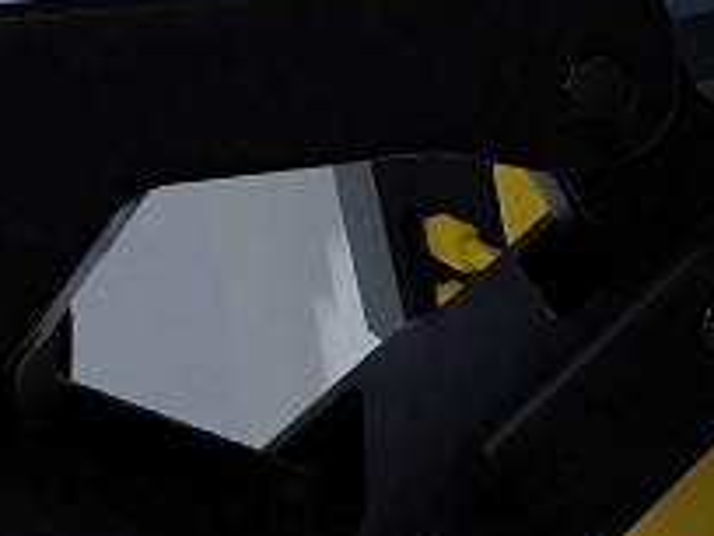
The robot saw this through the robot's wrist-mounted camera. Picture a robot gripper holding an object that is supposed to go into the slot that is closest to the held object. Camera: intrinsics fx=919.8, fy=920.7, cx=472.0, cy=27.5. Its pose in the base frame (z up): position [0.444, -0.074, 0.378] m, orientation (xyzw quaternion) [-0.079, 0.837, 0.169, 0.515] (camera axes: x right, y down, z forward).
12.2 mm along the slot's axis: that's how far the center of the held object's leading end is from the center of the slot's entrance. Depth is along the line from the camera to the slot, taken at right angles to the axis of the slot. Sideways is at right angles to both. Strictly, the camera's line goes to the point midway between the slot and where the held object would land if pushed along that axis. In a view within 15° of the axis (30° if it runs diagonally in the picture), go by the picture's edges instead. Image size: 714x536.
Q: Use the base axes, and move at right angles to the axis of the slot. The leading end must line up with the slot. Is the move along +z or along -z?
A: -z
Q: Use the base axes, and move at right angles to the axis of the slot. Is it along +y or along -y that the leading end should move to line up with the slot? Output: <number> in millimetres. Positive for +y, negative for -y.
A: 2
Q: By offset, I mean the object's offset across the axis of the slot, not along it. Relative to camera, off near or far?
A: Near
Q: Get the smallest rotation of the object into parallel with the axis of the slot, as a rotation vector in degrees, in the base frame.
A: [0, 0, 2]
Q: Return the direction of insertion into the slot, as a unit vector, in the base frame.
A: [0.93, 0.37, 0.00]
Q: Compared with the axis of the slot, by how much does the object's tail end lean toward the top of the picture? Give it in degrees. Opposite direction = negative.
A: -1.3
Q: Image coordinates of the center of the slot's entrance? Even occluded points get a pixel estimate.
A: [423, 260]
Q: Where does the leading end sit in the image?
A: [432, 262]
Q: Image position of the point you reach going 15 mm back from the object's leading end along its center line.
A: [457, 276]
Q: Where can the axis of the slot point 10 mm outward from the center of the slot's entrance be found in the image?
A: [438, 267]
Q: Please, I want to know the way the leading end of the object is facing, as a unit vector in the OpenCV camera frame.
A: [-0.42, 0.03, 0.91]
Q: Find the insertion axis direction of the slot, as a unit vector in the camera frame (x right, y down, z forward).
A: [-0.41, 0.06, 0.91]
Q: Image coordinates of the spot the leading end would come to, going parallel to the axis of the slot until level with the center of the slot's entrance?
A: [414, 254]
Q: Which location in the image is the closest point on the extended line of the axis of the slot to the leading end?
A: [442, 269]
